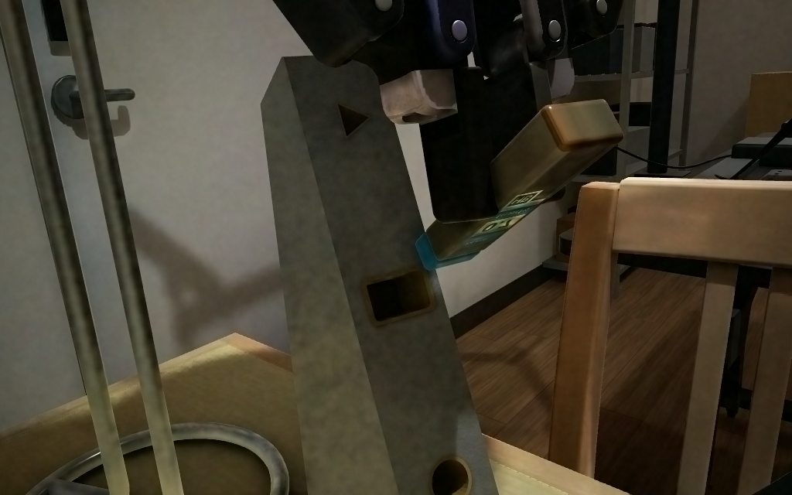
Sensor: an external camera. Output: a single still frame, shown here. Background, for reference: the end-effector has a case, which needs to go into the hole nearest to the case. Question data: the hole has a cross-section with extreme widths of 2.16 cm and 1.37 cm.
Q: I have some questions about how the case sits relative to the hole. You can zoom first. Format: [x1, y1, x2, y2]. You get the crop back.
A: [310, 30, 620, 340]
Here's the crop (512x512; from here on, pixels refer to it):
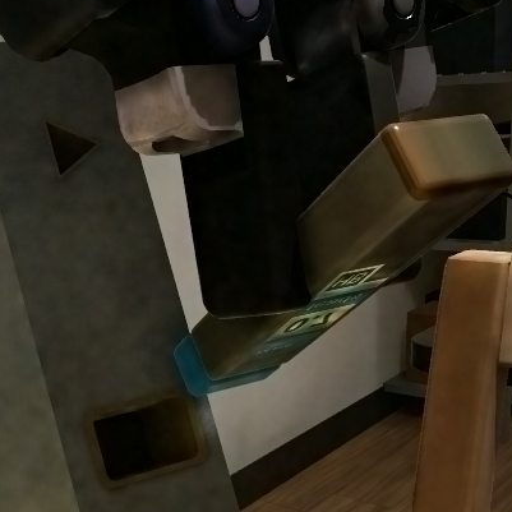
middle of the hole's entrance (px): (147, 436)
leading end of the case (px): (218, 365)
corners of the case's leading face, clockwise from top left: (168, 350), (246, 332), (266, 380), (188, 400)
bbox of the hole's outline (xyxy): [91, 393, 200, 482]
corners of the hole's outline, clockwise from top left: (91, 416), (183, 393), (200, 456), (109, 482)
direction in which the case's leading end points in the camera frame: [-0.35, 0.39, 0.85]
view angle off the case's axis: 35 degrees
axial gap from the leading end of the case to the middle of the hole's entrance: 15 mm
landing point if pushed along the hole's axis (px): (184, 379)
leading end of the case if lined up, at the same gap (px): (179, 426)
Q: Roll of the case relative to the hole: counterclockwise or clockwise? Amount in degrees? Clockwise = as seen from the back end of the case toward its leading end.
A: 0 degrees
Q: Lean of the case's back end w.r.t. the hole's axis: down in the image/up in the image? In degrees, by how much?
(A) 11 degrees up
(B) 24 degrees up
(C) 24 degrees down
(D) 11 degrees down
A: A
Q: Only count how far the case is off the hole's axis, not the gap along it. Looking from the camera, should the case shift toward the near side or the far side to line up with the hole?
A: Near side
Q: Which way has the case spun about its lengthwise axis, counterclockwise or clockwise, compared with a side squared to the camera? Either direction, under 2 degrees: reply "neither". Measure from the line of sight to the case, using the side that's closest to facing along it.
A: clockwise
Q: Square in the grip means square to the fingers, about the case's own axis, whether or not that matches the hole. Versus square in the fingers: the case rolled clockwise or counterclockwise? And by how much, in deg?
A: 0 degrees
